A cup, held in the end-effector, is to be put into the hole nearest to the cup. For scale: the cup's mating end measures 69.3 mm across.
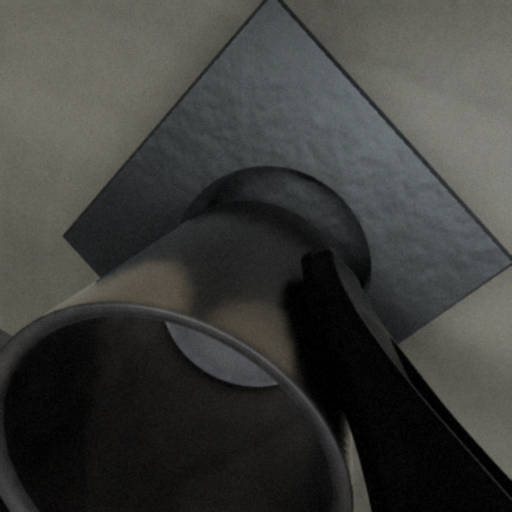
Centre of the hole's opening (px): (266, 268)
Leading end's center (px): (250, 299)
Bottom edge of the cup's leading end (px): (252, 384)
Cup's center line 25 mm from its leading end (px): (231, 334)
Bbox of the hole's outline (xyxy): [173, 166, 370, 360]
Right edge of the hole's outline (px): (371, 275)
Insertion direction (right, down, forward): [0.24, -0.23, 0.94]
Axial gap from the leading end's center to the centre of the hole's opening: 4.6 mm
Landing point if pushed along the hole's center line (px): (253, 295)

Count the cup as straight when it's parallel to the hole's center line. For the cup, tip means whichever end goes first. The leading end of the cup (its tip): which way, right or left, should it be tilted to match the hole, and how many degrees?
Right, 2°

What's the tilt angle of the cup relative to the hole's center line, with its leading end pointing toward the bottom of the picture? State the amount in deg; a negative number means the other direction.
-5

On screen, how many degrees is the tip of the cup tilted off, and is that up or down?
5°, up

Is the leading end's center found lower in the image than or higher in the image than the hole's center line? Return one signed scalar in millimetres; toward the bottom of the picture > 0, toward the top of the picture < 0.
10.1

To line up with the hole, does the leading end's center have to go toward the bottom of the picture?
No
